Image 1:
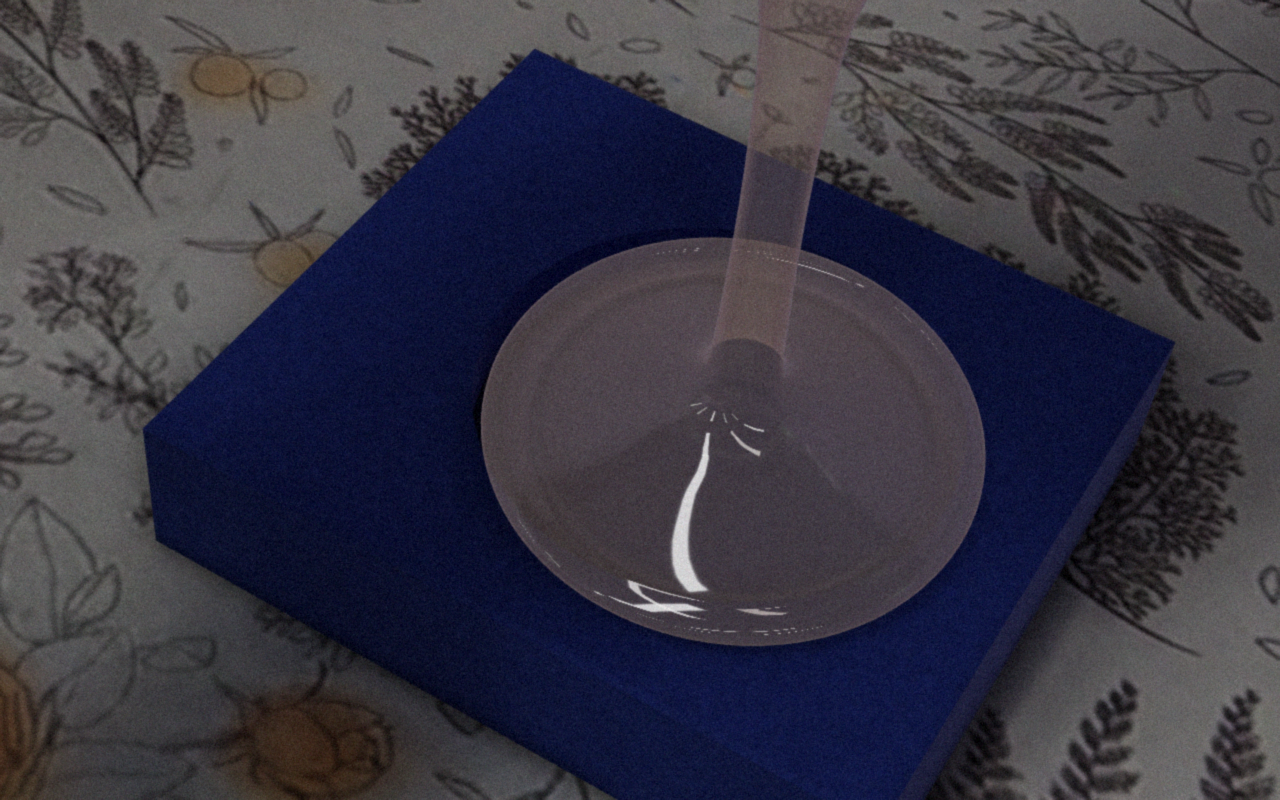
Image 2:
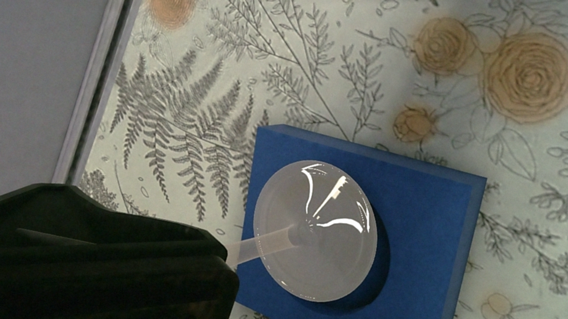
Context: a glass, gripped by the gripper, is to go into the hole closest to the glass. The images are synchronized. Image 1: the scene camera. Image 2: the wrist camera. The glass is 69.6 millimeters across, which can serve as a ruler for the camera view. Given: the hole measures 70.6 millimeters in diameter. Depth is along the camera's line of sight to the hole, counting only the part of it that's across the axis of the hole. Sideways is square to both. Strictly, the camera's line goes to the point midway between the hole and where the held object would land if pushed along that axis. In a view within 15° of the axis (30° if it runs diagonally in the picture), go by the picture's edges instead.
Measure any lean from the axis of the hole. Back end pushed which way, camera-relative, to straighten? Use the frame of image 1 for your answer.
Away from the camera.

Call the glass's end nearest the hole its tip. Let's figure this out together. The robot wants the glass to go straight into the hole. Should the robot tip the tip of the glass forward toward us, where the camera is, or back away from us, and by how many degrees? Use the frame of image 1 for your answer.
Forward toward us, 3.5 degrees.

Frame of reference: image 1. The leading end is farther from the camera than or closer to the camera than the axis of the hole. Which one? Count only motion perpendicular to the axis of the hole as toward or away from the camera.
Closer

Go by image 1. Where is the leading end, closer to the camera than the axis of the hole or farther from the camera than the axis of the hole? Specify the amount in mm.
Closer, 9.0 mm
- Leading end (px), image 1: [733, 435]
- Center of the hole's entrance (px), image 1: [720, 401]
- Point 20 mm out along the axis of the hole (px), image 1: [737, 303]
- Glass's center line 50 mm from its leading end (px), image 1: [776, 185]
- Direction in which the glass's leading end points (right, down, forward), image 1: [-0.07, 0.62, 0.78]
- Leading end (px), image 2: [312, 230]
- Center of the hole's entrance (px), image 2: [323, 246]
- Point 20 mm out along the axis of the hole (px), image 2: [302, 256]
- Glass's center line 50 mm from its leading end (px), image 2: [252, 248]
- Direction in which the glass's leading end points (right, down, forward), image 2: [0.55, -0.05, 0.83]
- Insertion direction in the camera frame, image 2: [0.55, -0.11, 0.83]
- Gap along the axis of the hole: 3.5 mm
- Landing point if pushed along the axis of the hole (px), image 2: [316, 229]
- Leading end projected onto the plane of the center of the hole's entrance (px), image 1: [730, 451]
